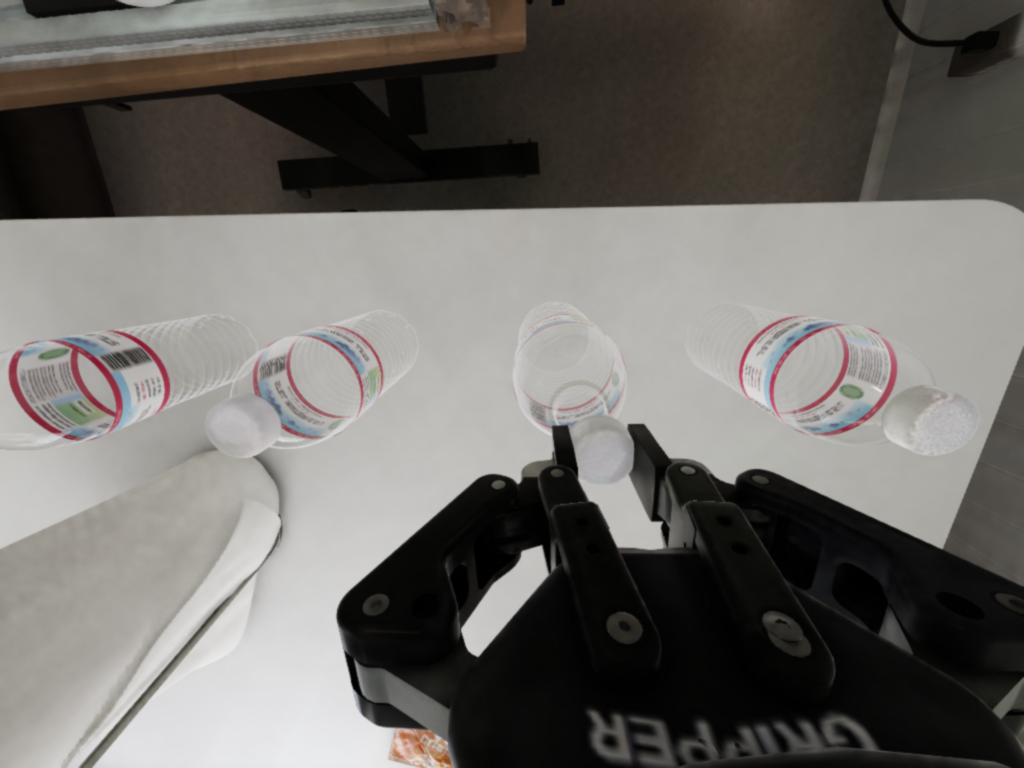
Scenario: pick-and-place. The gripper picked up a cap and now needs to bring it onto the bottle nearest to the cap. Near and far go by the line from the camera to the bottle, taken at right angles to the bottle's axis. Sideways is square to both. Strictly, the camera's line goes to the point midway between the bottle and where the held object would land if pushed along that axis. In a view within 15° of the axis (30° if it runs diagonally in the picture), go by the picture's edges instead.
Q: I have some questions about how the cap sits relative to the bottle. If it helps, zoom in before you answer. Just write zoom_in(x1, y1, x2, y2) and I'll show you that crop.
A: zoom_in(530, 360, 680, 510)
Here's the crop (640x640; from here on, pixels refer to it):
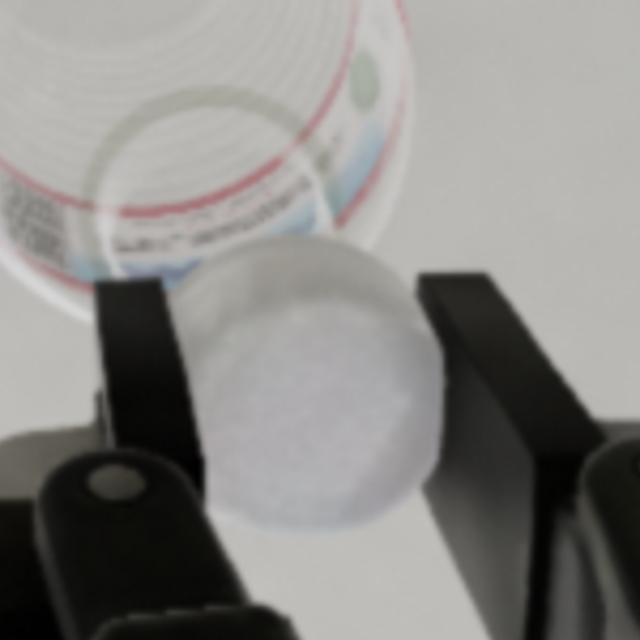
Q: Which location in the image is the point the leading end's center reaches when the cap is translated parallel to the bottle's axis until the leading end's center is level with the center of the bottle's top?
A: (284, 355)
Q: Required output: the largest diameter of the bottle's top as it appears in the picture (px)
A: 228 px
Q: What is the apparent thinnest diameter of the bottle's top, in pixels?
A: 206 px
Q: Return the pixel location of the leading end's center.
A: (287, 362)
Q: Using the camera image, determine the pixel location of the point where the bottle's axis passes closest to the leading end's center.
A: (225, 258)
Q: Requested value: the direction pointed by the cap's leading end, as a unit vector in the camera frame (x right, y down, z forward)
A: [0.06, -0.28, 0.96]
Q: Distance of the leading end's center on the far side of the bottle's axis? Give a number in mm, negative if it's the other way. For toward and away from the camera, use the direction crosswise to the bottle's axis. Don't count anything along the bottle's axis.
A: 13.0
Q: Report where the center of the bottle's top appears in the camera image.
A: (223, 251)
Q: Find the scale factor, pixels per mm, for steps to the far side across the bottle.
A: 9.2
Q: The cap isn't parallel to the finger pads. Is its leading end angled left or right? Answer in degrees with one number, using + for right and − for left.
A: 1
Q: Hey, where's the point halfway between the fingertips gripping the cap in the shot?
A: (283, 363)
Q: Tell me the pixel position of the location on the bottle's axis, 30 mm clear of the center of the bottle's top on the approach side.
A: (272, 395)
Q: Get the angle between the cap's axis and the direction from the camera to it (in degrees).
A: 27°
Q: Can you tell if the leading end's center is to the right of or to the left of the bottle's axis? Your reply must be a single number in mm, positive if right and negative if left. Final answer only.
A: 2.3
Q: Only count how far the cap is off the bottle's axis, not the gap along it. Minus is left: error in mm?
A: 2.3 mm
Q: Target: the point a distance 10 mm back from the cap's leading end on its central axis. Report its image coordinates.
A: (304, 408)
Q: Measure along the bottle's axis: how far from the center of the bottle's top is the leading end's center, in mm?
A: 1.7 mm
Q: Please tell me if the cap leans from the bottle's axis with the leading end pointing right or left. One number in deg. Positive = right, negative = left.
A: 0
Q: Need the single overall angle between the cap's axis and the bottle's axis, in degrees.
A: 2°
